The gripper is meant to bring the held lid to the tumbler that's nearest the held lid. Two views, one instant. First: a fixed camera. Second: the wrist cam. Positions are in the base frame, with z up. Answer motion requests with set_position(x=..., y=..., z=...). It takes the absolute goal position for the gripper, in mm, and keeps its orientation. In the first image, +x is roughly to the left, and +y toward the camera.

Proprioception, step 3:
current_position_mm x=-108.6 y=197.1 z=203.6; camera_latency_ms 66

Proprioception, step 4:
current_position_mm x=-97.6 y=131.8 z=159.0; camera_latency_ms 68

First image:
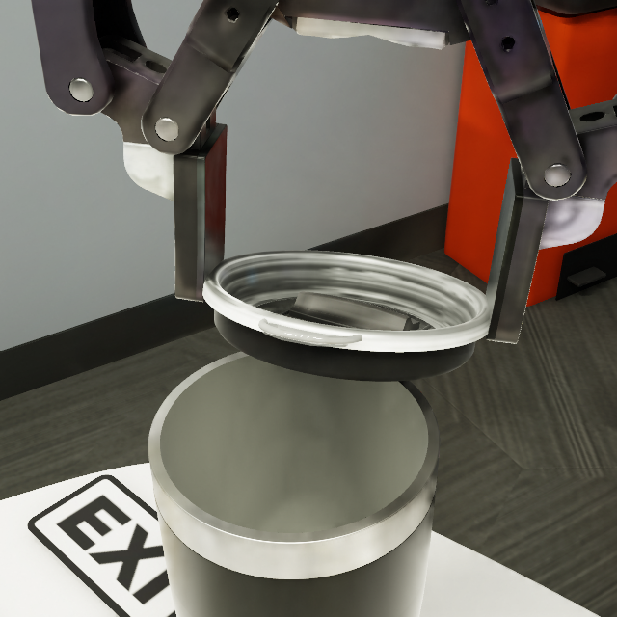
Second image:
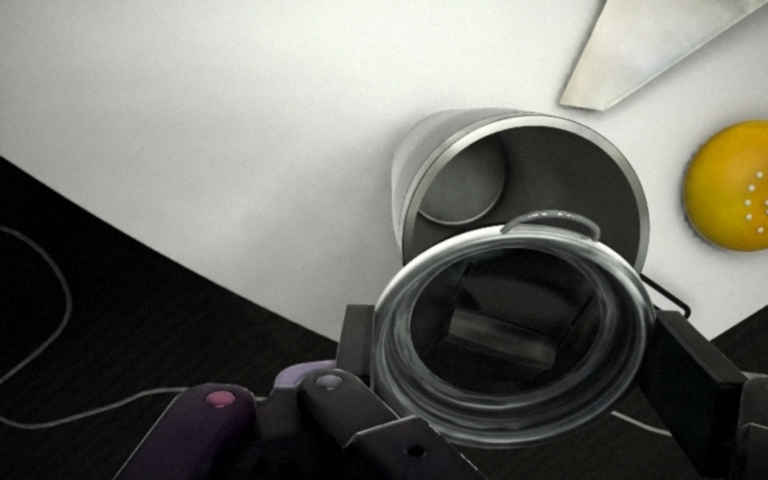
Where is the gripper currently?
x=-97.6 y=131.8 z=159.0
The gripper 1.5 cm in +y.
set_position(x=-97.6, y=146.8, z=159.0)
